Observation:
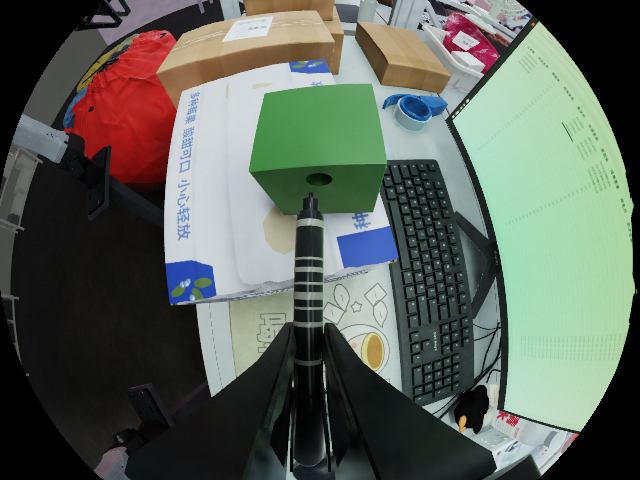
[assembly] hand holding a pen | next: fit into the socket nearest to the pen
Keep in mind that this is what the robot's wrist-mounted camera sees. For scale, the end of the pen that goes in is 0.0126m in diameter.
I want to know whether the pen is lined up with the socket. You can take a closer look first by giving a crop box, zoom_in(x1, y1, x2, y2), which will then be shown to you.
zoom_in(200, 120, 380, 300)
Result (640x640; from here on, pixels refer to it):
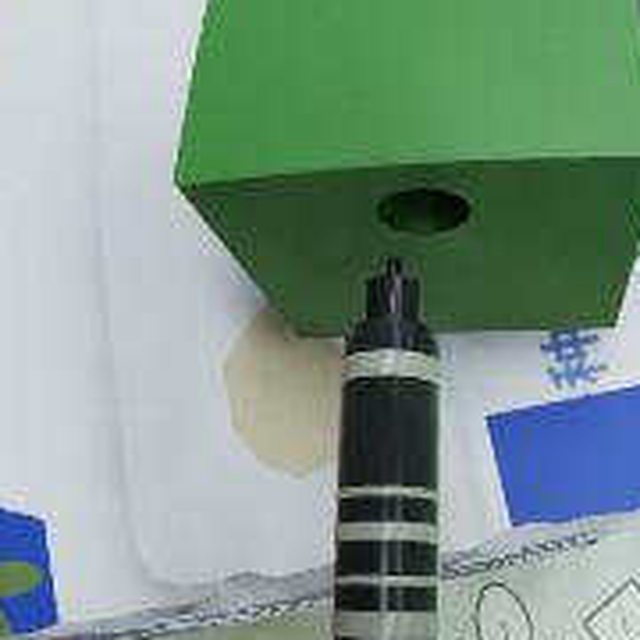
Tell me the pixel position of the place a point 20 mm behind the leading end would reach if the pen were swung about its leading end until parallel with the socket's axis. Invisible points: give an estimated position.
(391, 404)
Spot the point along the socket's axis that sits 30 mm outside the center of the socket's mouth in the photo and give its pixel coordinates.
(421, 419)
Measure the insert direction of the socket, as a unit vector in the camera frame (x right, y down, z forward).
[0.01, -0.97, 0.23]
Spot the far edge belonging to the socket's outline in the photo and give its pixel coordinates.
(422, 233)
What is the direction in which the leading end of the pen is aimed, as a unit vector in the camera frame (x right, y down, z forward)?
[0.01, -0.97, 0.23]
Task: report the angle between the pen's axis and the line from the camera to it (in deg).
64
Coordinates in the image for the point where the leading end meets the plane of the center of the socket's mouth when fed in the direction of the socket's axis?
(395, 194)
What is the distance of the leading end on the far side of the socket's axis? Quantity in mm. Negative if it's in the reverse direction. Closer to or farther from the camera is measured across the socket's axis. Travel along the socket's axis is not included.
-5.0
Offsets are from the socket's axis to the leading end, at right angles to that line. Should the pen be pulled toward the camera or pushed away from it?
pushed
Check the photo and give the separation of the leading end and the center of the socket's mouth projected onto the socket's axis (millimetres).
9.4
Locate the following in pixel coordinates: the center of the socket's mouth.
(423, 212)
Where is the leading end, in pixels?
(394, 256)
